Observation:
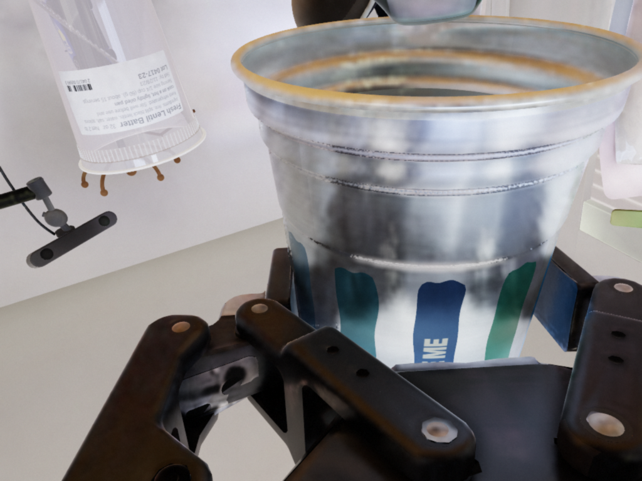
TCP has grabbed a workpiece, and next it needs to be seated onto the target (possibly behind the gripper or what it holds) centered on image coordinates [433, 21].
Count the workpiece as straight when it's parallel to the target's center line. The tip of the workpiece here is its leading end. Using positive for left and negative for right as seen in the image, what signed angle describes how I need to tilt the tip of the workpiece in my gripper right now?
6°

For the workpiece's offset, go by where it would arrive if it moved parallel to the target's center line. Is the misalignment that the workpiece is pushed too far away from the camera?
Yes

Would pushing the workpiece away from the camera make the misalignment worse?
Yes

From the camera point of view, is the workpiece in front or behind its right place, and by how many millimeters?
Behind, 6 mm

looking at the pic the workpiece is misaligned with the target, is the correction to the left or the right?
to the right

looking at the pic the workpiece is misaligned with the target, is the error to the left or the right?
to the left
